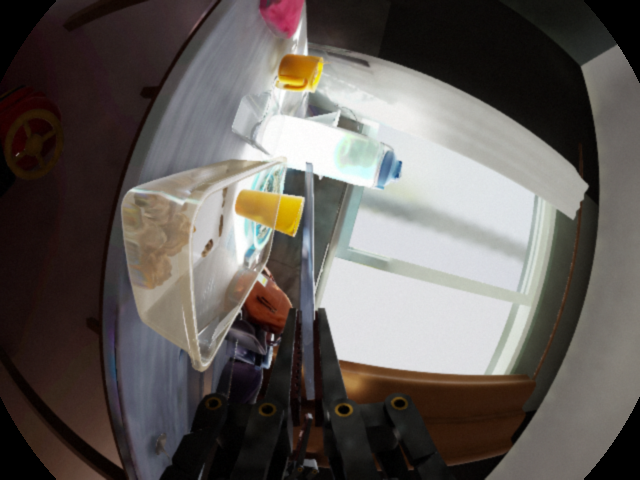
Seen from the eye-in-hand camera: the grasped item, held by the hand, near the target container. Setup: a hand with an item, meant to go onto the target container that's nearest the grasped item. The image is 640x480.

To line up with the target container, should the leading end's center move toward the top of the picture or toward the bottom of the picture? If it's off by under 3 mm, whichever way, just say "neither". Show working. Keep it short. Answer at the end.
Leading end at (304, 271), target container at (249, 244)
Gap along the axis ≈ 68.3 mm
Pushed straight on, it lands at (247, 255)
Its miss has a component of 11.6 px toward the bottom of the picture
Scale that way ≈ 0.88 px/mm
Offset = 11.6 / 0.88 = 13.2 mm
So: Up

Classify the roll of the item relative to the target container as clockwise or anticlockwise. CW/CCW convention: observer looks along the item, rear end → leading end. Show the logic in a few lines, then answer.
Across its leading end, its midline runs from (304, 380) to (305, 212)
Matched to the target container, that would run from (302, 362) to (306, 229)
So it's rolled about 14° anticlockwise
So: Anticlockwise
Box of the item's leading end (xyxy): [298, 174, 306, 397]
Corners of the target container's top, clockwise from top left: (188, 193), (290, 155), (269, 259), (201, 382)
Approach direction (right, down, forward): [-0.97, -0.26, -0.01]
